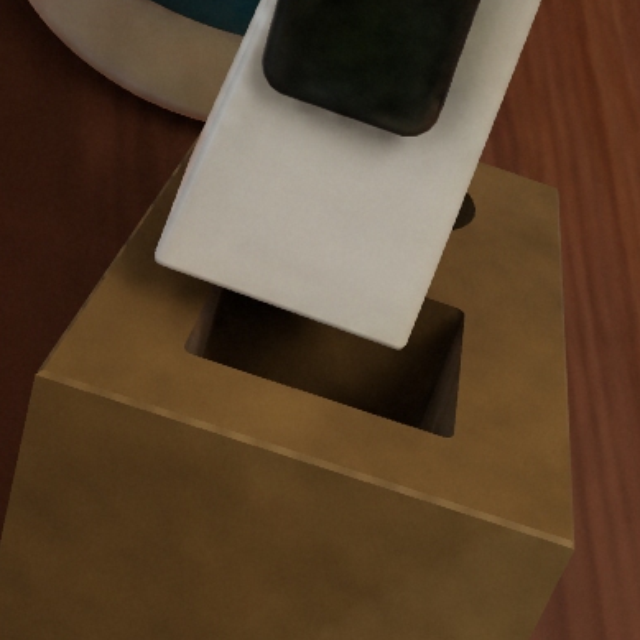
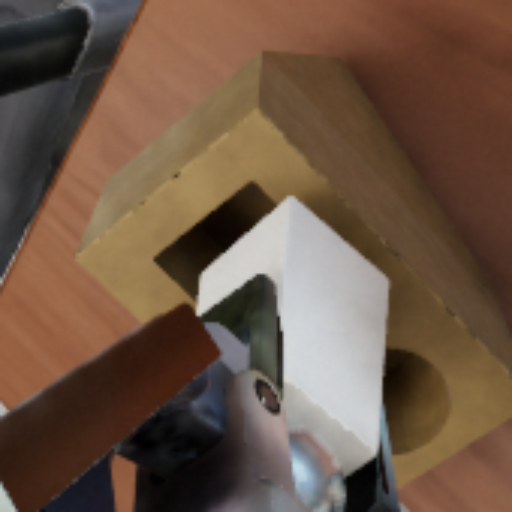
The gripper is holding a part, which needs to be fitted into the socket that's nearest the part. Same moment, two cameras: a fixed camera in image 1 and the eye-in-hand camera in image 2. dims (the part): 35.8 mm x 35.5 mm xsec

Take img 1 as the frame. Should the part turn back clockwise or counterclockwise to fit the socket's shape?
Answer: clockwise
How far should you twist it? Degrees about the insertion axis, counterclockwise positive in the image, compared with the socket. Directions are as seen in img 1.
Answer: -5
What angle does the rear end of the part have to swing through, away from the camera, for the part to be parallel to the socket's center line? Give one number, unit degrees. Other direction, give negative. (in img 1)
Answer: 0
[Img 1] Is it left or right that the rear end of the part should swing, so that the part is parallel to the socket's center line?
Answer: left
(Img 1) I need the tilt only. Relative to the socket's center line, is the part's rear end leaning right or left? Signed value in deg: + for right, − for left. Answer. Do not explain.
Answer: 4
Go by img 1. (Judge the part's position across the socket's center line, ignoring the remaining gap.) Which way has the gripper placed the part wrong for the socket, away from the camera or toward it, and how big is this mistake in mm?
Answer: Away from the camera, 7.6 mm.
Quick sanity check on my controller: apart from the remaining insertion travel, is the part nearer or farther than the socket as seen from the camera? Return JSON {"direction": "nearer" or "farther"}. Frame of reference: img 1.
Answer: {"direction": "farther"}
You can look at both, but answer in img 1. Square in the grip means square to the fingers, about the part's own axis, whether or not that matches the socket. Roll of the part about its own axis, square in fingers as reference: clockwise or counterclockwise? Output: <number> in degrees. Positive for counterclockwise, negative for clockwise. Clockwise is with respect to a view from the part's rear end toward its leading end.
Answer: 5
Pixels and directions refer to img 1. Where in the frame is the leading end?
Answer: (289, 250)
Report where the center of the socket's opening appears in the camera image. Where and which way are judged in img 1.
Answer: (336, 329)
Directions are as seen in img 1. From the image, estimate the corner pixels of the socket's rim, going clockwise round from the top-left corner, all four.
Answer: (238, 234), (466, 310), (453, 440), (180, 350)
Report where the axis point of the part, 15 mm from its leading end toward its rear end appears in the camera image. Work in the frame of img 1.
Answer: (326, 161)
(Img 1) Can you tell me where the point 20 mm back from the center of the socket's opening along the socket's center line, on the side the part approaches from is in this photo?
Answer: (379, 206)
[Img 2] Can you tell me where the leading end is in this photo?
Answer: (293, 275)
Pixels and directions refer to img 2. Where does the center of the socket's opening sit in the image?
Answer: (247, 266)
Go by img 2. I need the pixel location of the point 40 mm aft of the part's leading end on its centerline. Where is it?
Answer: (284, 386)
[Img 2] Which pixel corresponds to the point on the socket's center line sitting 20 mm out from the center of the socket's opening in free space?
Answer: (244, 310)
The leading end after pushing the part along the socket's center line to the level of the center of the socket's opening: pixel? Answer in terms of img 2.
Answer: (293, 263)
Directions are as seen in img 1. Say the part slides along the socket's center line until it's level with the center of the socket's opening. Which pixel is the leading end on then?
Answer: (279, 283)
